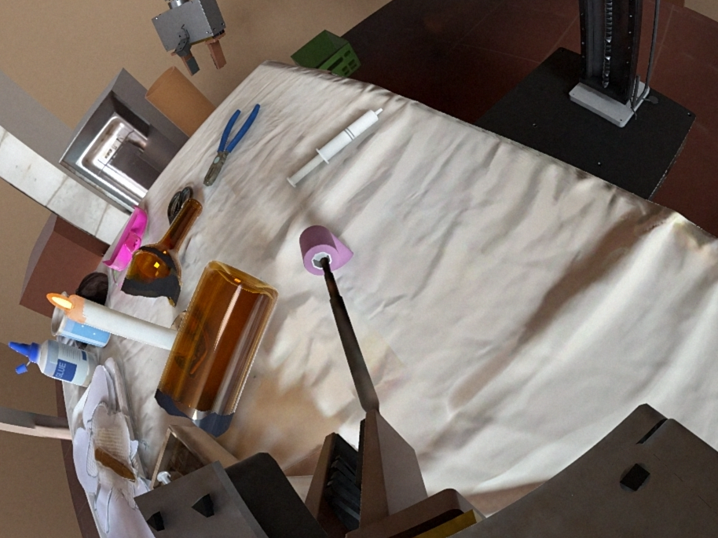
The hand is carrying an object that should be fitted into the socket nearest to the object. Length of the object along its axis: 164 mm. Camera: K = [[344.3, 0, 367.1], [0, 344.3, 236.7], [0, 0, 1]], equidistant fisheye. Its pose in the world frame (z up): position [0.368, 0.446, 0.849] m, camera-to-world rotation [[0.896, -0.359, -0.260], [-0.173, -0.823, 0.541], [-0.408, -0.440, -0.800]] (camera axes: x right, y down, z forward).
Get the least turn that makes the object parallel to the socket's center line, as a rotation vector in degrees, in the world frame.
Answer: [1, 0, 0]
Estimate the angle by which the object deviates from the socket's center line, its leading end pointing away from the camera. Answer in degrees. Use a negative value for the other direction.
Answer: 0
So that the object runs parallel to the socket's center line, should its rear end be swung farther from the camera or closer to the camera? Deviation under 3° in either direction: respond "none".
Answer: none
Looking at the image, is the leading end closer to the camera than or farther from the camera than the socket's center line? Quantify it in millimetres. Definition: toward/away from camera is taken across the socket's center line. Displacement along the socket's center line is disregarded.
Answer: closer, 2.3 mm
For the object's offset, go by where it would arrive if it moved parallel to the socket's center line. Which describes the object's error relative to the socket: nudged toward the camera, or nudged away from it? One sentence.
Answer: It's nudged toward the camera.
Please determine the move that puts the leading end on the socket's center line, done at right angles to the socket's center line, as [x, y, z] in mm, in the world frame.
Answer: [-2.3, -1.3, -1.3]
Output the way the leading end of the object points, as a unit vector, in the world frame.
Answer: [-0.29, 0.89, -0.36]
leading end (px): (324, 260)
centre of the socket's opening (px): (321, 260)
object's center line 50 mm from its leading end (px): (337, 303)
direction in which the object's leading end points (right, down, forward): [-0.26, -0.47, 0.84]
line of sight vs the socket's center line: 34°
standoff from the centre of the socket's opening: 3.7 mm
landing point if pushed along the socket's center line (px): (323, 257)
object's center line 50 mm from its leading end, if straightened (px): (337, 303)
